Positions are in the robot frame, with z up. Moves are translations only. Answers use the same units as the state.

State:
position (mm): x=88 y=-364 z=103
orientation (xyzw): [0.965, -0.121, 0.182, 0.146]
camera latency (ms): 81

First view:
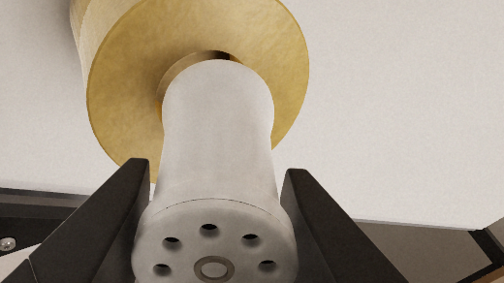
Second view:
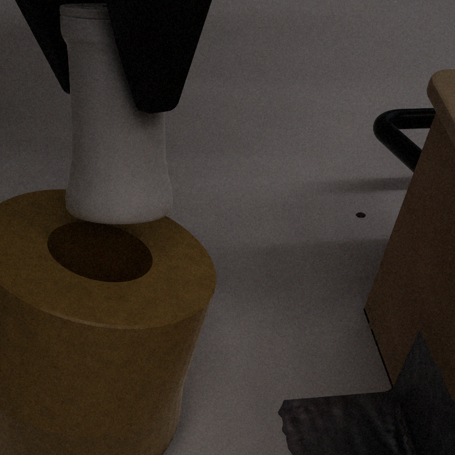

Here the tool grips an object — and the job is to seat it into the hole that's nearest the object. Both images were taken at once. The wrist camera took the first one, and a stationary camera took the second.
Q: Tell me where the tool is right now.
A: x=88 y=-364 z=103
